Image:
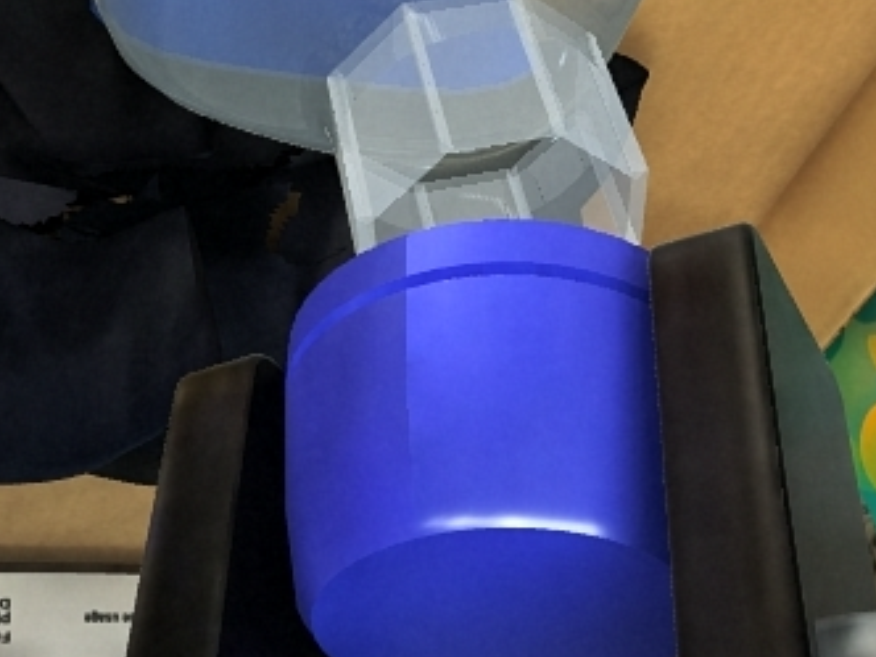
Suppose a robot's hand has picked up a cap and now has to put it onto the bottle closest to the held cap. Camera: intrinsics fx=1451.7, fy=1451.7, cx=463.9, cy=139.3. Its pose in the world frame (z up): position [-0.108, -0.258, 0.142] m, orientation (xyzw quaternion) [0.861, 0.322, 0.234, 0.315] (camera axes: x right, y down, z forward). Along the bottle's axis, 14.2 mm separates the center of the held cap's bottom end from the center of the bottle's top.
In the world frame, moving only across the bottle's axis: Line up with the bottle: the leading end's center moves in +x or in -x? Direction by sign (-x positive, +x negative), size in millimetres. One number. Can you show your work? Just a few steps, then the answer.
Move right ≈ 2.6 mm, along [0.55, 0.84, 0.00]
Move away from the camera ≈ 4.4 mm, along [0.84, -0.55, 0.00]
x: 2.6 × 0.55 + 4.4 × 0.84 = 5.1 mm
=> -5.1

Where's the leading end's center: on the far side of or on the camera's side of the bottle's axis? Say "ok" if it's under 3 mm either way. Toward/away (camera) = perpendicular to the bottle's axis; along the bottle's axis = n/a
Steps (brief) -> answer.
Leading end at (501, 348), bottle at (503, 234)
Gap along the axis ≈ 14.2 mm
Pushed straight on, it lands at (463, 209)
Its miss has a component of 34.5 px towards the camera
Scale that way ≈ 7.92 px/mm
Offset = 34.5 / 7.92 = 4.4 mm
=> camera's side

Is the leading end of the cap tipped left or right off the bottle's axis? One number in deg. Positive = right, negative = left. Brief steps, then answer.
Leading end at (501, 348)
20 mm back along its center line: (505, 602)
If it were straight, that would be at (569, 594)
The difference has a component of 62.9 px left
At about 15.48 px/mm, that's 62.9 / 15.48 = 4.1 mm
Its rear end leans asin(4.1 / 20) = 12° that way, so its leading end points right
=> 12

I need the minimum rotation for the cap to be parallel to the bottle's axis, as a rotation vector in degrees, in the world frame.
[-9, 8, 0]

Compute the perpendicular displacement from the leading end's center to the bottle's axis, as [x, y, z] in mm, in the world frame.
[5.1, -0.2, 0.0]

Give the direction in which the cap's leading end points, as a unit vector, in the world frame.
[0.13, 0.16, -0.98]

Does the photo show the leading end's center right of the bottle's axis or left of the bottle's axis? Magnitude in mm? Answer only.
left, 2.6 mm

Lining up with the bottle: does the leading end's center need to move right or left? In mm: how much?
right, 2.6 mm
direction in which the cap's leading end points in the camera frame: [0.00, -0.72, 0.69]
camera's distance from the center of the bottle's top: 12.1 cm
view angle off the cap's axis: 54 degrees
